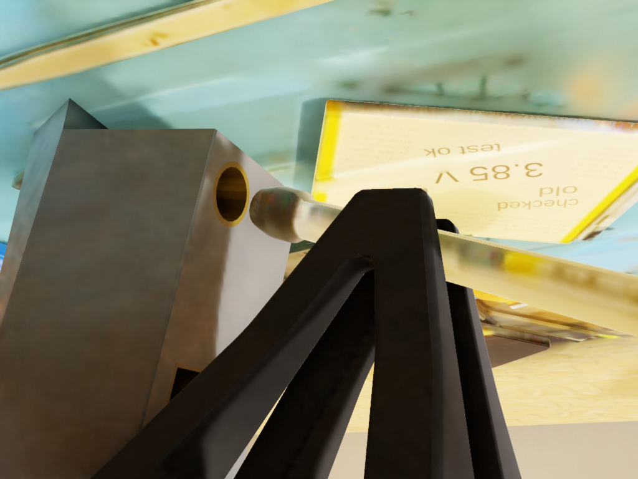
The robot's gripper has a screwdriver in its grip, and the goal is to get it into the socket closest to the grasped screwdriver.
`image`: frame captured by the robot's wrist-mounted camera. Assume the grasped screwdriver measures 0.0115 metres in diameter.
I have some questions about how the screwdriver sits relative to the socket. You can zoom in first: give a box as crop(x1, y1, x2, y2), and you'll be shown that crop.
crop(170, 80, 360, 270)
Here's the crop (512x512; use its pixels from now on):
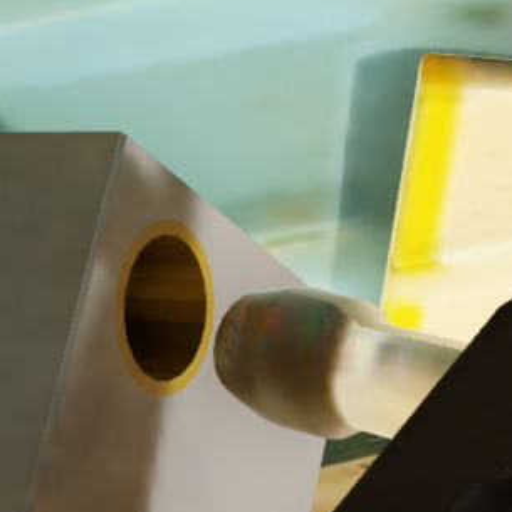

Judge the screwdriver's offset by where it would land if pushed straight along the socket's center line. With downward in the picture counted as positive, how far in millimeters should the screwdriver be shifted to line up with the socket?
-2.7 mm

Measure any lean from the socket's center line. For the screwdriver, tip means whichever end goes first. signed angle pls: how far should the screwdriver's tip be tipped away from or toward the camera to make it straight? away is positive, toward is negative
-16°

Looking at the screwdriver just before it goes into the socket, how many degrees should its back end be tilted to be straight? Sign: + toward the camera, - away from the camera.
-16°

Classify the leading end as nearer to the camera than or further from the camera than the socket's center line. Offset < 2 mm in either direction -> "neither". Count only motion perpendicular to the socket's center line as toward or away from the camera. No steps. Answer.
neither

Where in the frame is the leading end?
[254, 345]

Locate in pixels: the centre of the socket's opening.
[166, 308]

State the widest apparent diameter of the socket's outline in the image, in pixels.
147 px

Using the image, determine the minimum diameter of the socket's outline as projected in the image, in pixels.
82 px

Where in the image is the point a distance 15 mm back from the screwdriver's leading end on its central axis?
[387, 380]

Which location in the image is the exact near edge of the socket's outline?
[123, 305]

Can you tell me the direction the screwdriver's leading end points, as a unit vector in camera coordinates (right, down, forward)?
[-0.72, -0.21, 0.66]

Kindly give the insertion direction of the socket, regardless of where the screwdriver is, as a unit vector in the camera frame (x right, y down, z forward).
[-0.89, -0.07, 0.44]

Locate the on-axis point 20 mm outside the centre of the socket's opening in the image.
[378, 318]

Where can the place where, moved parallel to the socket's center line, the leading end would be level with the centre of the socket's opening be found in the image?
[163, 340]
